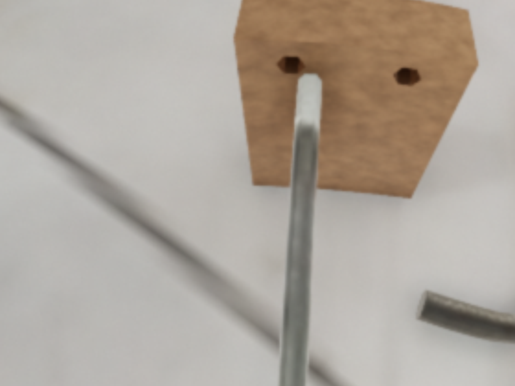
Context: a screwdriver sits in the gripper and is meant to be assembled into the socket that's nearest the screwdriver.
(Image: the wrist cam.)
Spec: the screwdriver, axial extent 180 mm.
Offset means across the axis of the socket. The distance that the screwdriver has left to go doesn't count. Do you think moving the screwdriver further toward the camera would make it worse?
No
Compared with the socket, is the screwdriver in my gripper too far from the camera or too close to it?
It's too far from the camera.
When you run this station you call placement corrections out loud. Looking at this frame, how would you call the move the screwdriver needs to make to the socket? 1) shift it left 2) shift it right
1
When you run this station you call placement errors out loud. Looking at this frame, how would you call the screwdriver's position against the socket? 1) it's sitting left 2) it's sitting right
2
